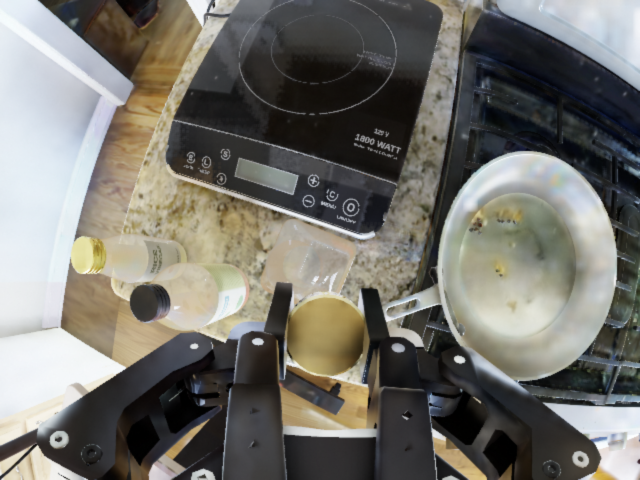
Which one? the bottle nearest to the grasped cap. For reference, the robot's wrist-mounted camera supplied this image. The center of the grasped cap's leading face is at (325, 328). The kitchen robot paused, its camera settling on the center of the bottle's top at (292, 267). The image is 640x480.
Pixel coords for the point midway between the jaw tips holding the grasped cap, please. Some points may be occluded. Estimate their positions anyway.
(325, 305)
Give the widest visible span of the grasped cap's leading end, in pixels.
75 px
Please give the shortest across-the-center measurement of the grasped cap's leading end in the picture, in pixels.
73 px
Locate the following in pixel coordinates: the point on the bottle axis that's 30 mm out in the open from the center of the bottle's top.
(279, 267)
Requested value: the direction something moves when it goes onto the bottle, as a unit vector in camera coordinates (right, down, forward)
[0.07, 0.08, 0.99]
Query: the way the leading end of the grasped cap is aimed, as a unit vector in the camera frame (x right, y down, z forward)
[-0.01, 0.08, 1.00]
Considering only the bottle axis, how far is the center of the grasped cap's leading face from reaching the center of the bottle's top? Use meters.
Can't tell exactly from nearly end-on: probably 0.0060 to 0.0220 m. A look from the side would help.
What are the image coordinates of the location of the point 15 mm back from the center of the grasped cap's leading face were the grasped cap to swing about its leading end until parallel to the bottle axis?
(322, 336)
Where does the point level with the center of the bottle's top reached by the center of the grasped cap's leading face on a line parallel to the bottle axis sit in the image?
(326, 322)
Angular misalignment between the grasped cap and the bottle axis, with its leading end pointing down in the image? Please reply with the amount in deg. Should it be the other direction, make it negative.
0
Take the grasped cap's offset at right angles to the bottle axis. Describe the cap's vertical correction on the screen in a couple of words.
Move it up
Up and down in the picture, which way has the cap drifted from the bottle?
Down
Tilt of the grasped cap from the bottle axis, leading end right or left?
left
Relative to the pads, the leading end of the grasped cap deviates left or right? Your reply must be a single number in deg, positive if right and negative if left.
0
